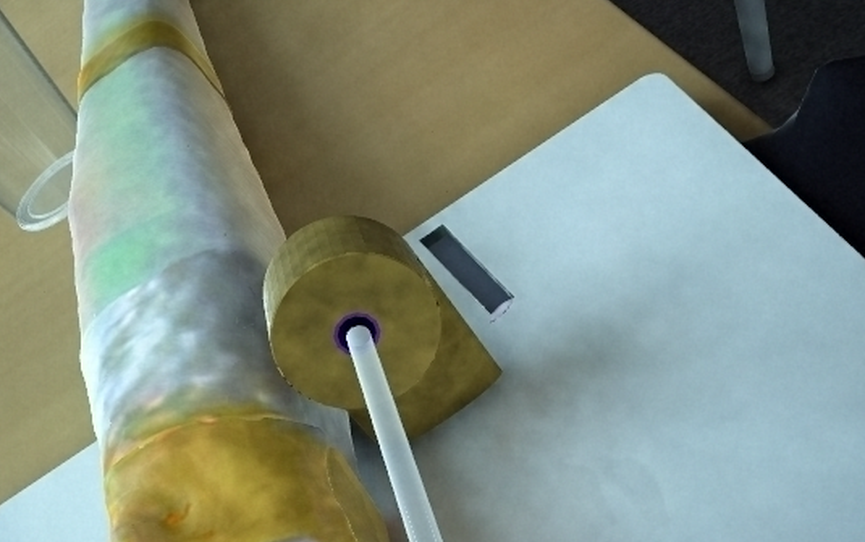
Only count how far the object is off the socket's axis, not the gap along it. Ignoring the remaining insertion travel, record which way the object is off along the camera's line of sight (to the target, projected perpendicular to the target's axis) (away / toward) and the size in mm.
Toward, 3.6 mm

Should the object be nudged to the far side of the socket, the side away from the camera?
Yes

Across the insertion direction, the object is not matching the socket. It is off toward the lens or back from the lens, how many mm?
Toward the lens, 3.6 mm.

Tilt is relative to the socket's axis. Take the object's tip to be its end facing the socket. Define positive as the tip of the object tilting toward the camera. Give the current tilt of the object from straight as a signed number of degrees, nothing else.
7

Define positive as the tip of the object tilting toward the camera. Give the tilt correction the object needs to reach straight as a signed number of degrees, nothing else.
-7

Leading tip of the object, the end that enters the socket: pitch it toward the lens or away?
Away
